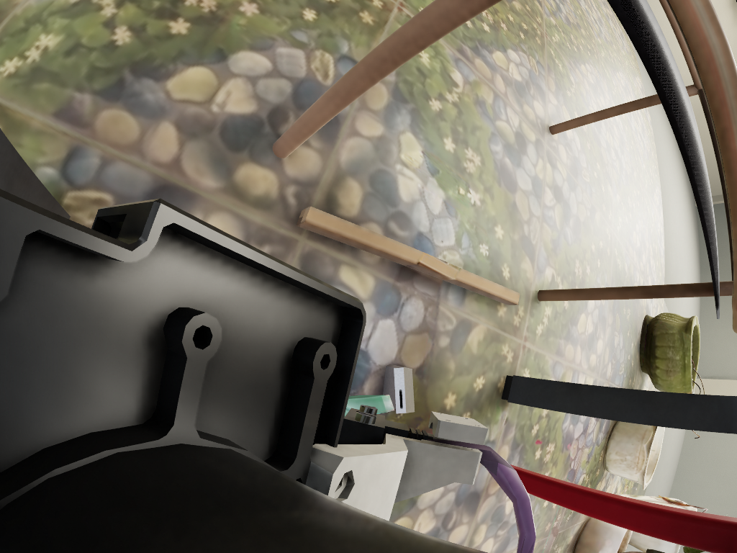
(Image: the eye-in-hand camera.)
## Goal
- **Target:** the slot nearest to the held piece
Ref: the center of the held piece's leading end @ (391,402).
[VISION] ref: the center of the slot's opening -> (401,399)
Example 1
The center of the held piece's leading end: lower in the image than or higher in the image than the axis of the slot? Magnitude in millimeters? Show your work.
Leading end at (391,402), slot at (401,399)
Gap along the axis ≈ 30.1 mm
Pushed straight in, it lands at (401,402)
Its miss has a component of 3.1 px down in the image
Scale that way ≈ 1.03 px/mm
Offset = 3.1 / 1.03 = 3.0 mm
=> Lower, 3.0 mm
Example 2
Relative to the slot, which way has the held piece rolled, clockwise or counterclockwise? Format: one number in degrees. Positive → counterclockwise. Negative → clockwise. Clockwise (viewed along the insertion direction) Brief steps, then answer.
Across its leading end, its midline runs from (388,394) to (394,410)
Matched to the slot, that would run from (390,394) to (391,411)
So it's rolled about 16° counterclockwise
=> 16
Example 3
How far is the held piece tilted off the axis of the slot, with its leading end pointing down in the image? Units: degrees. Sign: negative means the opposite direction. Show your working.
Leading end at (391,402)
50 mm back along its center line: (365,405)
If it were straight, that would be at (369,403)
The difference has a component of 1.1 px down in the image
At about 1.29 px/mm, that's 1.1 / 1.29 = 0.9 mm
Its tail end leans asin(0.9 / 50) = 1° that way, so its leading end points up in the image
=> -1
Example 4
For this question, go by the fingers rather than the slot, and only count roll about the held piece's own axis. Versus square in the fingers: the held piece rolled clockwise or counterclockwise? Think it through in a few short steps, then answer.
Across its leading end, its midline runs from (388,394) to (394,410)
Square in the fingers, that would run from (393,394) to (389,410)
So it's rolled about 33° counterclockwise
=> Counterclockwise
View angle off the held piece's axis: 24 degrees
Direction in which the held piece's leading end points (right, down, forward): [0.45, 0.27, 0.85]
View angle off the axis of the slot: 18 degrees
